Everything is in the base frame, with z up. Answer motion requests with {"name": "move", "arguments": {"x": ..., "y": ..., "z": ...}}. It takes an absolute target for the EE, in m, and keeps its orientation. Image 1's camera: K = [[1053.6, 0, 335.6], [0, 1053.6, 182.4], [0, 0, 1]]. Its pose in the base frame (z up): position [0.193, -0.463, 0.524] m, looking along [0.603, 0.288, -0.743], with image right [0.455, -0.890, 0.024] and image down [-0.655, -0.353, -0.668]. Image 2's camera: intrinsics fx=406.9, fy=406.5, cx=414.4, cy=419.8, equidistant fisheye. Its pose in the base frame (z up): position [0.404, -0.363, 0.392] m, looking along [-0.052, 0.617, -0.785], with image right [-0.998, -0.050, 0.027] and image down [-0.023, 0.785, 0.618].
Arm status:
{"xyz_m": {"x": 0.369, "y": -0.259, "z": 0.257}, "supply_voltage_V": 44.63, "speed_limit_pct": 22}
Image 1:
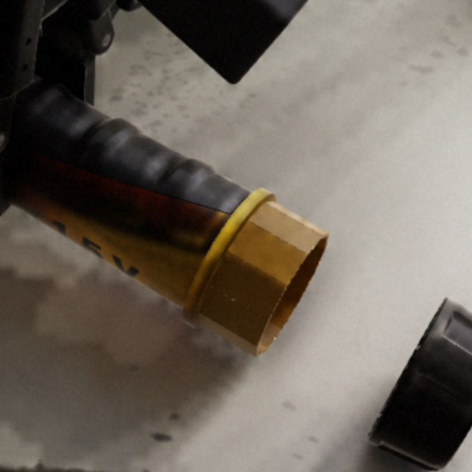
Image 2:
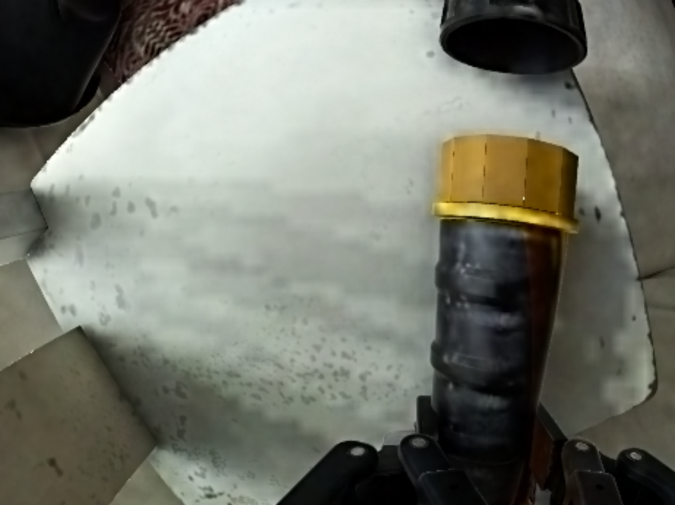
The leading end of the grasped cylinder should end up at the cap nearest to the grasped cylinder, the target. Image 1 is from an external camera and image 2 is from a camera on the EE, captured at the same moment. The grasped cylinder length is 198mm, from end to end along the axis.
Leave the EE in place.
{"name": "move", "arguments": {"x": 0.369, "y": -0.259, "z": 0.257}}

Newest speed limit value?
22%
